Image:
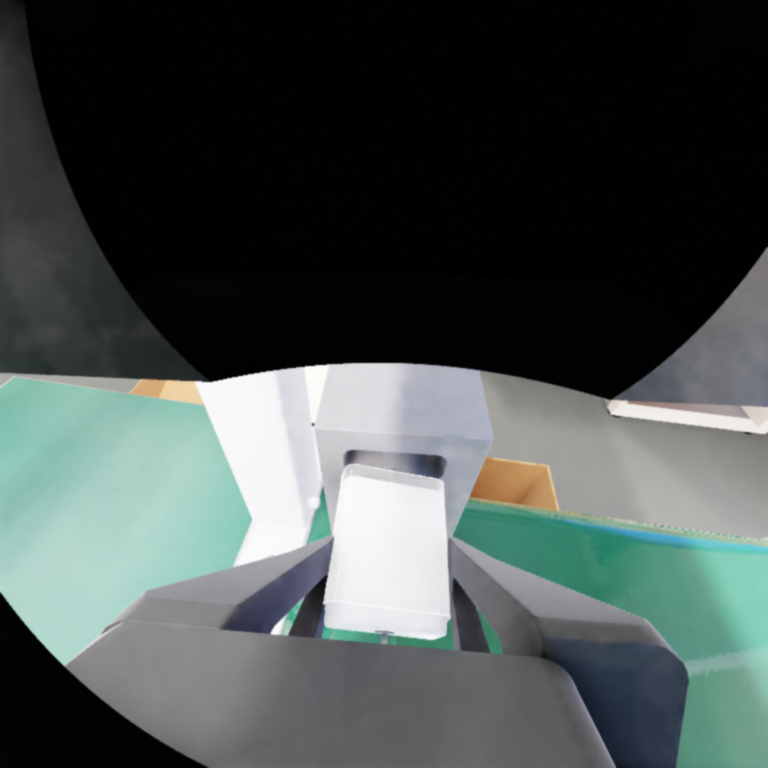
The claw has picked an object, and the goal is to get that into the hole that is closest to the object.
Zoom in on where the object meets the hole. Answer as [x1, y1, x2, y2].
[250, 420, 530, 700]
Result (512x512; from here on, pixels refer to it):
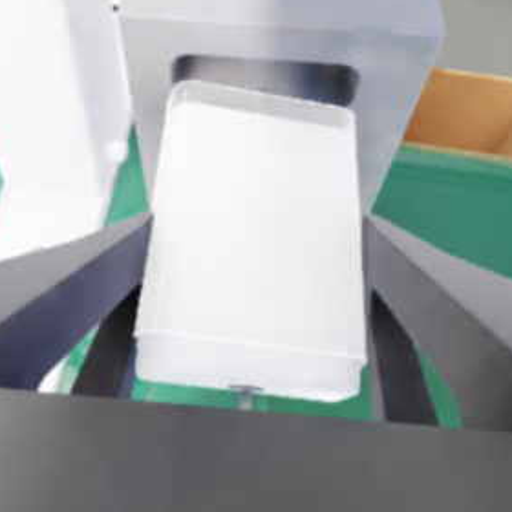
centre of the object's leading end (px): (261, 87)
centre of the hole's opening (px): (263, 83)
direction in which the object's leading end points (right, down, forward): [0.06, -0.74, 0.67]
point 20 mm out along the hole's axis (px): (261, 165)
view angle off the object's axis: 61°
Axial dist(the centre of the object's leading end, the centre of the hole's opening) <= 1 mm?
yes
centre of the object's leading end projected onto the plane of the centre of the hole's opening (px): (261, 87)
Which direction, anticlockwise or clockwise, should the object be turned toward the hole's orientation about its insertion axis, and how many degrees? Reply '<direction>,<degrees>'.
anticlockwise,12
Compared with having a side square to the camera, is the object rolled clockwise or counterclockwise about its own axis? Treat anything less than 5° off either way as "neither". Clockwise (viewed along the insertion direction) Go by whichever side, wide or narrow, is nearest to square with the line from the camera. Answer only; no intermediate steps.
clockwise
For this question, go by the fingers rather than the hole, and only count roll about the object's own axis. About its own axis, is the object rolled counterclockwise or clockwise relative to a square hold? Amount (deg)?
15° clockwise
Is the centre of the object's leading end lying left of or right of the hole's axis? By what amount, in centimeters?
0.0 cm
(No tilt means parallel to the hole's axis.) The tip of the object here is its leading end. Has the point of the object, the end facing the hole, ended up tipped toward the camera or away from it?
Toward the camera
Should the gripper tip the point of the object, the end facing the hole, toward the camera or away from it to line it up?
Away from it
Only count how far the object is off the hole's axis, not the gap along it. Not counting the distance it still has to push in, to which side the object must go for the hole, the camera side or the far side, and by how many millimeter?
To the camera side, 2 mm.
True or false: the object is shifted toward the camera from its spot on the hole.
False
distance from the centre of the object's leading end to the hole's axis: 0.2 cm
